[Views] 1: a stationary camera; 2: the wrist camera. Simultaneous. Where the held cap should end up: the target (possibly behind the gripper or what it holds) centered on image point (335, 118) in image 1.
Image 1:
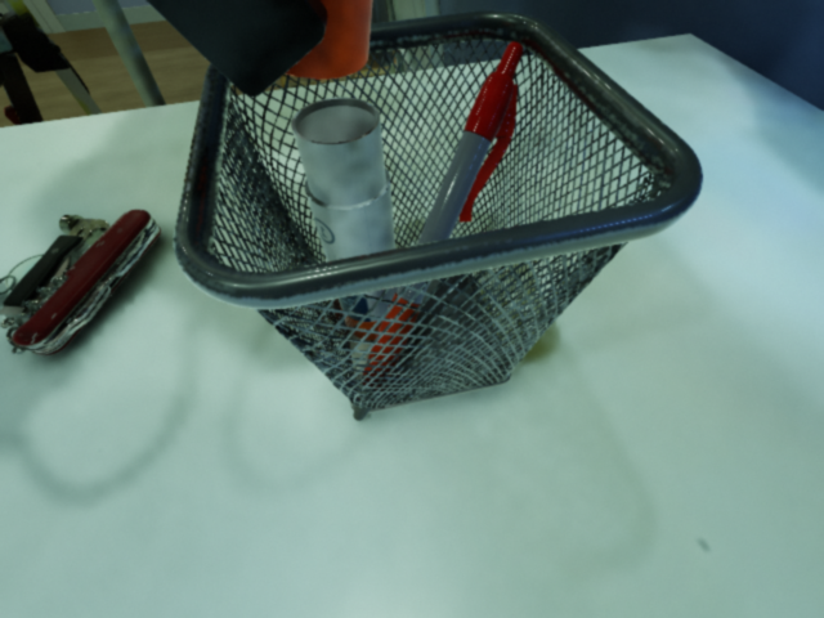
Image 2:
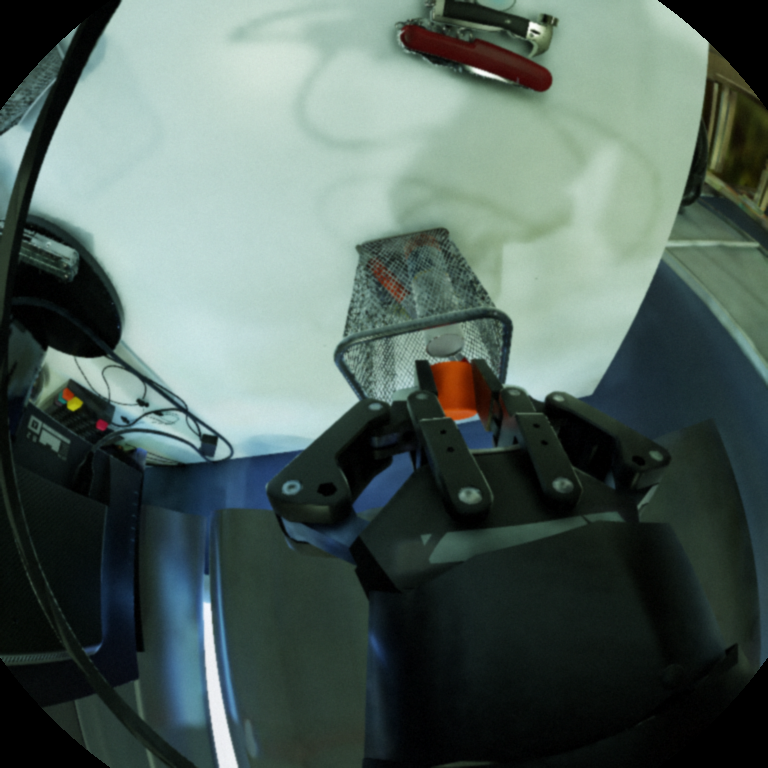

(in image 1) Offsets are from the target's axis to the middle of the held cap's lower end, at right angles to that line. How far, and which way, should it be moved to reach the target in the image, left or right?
3 mm right

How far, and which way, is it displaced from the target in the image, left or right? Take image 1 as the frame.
3 mm left

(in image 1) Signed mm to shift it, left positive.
-3 mm

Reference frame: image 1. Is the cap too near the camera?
Yes

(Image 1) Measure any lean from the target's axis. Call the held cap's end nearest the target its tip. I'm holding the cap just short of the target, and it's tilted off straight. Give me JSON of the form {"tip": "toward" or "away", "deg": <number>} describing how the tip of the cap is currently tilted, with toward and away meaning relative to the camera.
{"tip": "away", "deg": 6}

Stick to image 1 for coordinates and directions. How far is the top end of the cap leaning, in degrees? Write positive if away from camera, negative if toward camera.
-6°

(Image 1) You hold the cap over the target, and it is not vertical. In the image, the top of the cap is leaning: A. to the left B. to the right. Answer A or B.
B

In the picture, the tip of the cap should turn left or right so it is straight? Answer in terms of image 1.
right

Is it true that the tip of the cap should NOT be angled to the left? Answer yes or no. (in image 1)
yes
